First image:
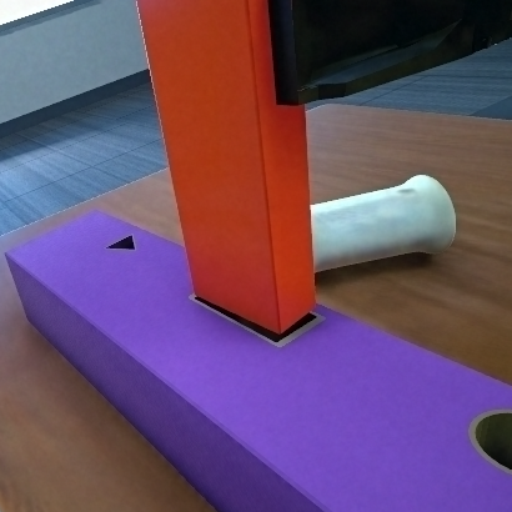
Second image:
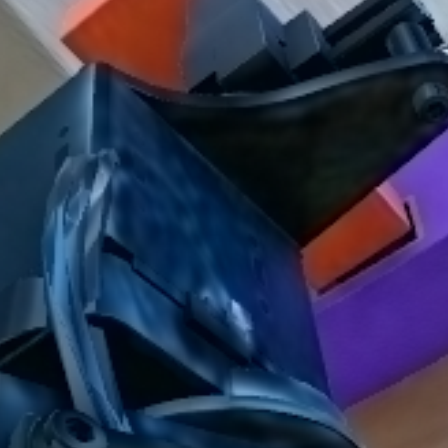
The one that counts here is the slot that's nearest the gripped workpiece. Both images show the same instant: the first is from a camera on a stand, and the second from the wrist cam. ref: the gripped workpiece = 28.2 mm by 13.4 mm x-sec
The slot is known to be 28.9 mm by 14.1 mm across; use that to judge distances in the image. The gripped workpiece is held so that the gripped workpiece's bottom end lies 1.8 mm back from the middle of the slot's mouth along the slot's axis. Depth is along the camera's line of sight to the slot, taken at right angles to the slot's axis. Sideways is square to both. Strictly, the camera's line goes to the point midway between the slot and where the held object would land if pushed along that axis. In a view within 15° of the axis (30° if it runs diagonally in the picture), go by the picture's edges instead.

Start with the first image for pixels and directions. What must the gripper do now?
Roll the gripped workpiece 3.5° clockwise, as seen from its top. Then slide it straight in.

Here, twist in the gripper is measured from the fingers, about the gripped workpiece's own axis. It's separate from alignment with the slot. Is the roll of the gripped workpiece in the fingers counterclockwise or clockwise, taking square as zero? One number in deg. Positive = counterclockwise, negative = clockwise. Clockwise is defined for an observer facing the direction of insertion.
1.1
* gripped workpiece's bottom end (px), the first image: (250, 301)
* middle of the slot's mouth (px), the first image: (250, 306)
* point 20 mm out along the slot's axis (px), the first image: (245, 242)
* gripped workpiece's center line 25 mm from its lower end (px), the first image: (240, 219)
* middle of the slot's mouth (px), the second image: (363, 248)
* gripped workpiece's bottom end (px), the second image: (358, 244)
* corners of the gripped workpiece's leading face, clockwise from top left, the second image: (309, 258), (401, 197), (412, 229), (315, 293)
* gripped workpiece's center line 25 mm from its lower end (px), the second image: (296, 179)
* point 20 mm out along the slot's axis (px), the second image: (315, 199)
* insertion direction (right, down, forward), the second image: [0.60, 0.62, 0.51]
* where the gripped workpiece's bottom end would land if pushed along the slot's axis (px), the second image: (362, 249)
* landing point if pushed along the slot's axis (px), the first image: (251, 306)
